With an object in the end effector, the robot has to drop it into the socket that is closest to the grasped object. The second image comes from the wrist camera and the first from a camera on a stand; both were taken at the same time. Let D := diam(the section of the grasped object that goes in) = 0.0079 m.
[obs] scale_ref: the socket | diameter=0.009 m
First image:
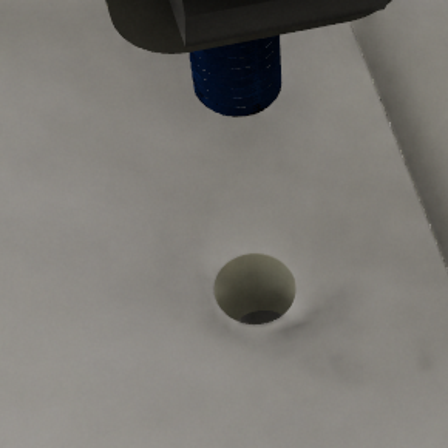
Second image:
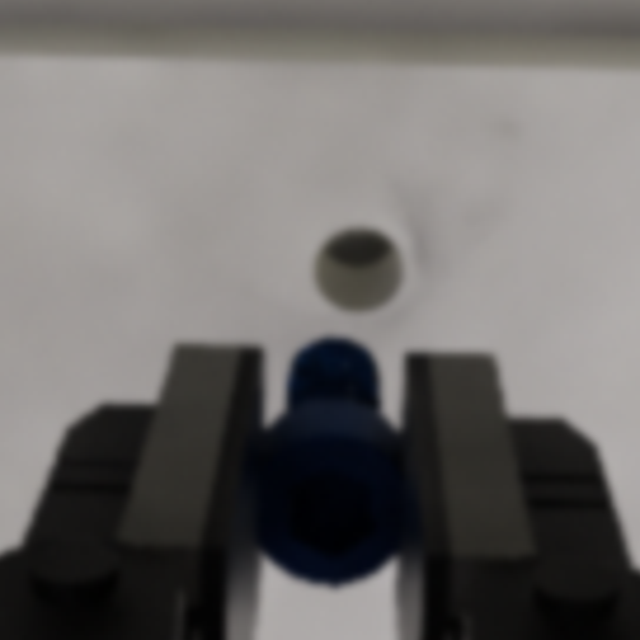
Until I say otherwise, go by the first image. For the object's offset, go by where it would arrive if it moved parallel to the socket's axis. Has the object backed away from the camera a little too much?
Yes

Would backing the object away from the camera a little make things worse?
Yes

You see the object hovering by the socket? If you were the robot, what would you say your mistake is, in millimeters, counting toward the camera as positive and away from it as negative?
-3 mm

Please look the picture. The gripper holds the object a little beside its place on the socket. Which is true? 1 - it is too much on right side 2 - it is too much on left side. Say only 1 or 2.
1
